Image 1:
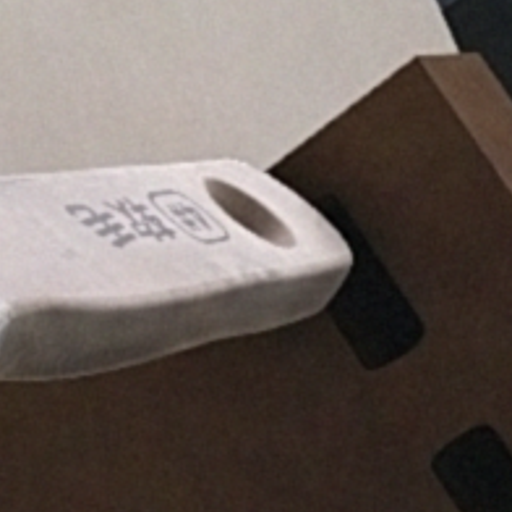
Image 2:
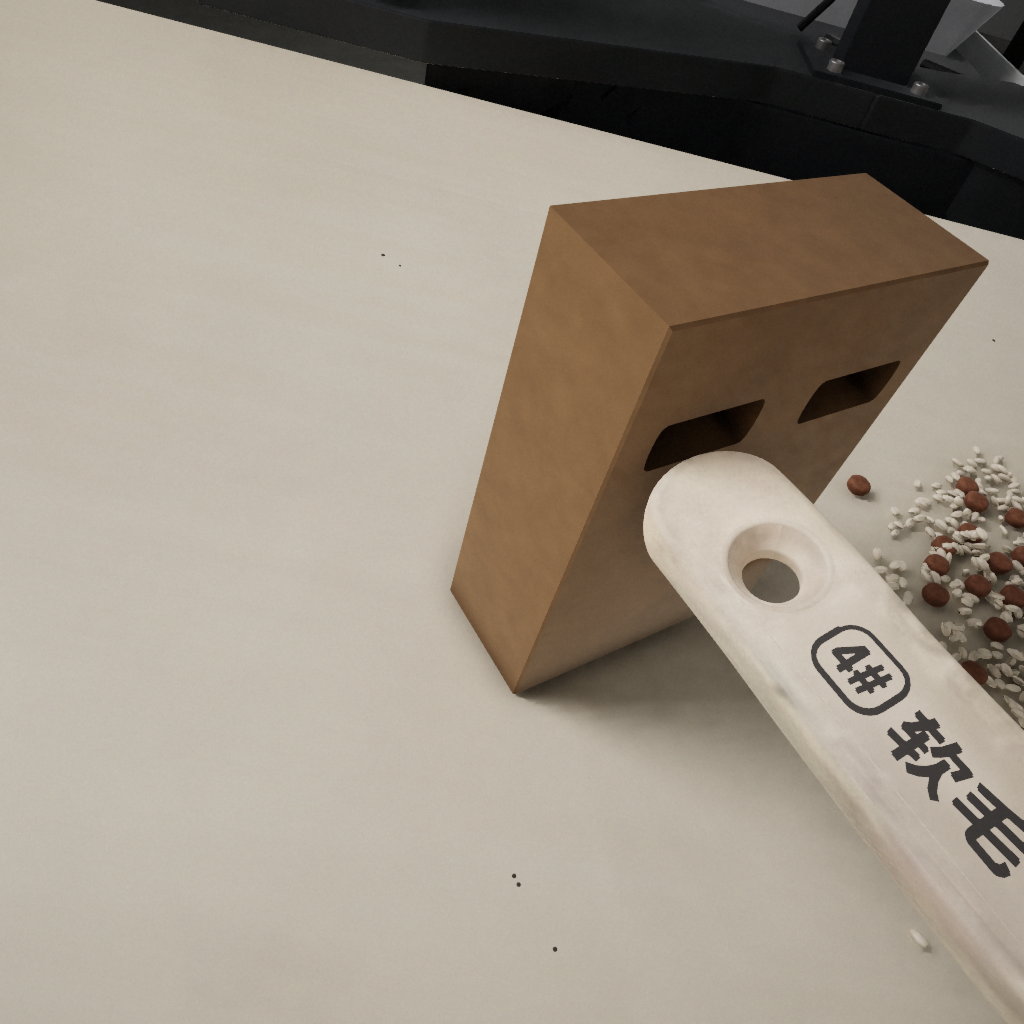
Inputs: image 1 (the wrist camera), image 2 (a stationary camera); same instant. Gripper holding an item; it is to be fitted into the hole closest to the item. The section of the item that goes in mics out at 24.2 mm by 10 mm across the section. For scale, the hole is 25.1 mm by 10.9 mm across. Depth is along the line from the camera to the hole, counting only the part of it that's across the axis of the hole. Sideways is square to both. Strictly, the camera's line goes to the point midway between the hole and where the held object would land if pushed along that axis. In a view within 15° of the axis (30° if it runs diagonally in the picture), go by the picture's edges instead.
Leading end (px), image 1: (292, 231)
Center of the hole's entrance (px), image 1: (350, 281)
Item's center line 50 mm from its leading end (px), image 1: (144, 261)
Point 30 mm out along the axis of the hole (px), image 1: (273, 307)
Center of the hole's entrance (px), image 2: (705, 435)
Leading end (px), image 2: (678, 473)
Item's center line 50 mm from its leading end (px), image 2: (900, 731)
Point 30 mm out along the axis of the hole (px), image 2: (824, 564)
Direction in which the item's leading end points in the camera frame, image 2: [-0.49, -0.71, 0.51]
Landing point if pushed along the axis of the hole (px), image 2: (660, 452)
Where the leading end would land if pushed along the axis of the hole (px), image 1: (305, 228)

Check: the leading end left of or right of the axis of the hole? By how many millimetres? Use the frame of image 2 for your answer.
Left, 7.5 mm

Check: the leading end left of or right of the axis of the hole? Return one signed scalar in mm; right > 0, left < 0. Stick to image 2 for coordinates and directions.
-7.5

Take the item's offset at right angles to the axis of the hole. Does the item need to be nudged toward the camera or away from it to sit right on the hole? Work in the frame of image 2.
Away from it

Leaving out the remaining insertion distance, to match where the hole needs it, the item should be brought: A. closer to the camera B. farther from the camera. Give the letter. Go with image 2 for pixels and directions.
B

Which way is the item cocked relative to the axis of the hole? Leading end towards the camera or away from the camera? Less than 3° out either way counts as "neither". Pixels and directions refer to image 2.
neither

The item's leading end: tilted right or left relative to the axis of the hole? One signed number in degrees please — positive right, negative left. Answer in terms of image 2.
0

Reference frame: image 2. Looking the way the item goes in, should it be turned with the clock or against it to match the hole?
With it

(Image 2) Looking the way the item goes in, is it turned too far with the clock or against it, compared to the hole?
Against it

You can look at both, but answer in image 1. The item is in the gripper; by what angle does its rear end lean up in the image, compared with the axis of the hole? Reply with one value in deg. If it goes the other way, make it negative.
1
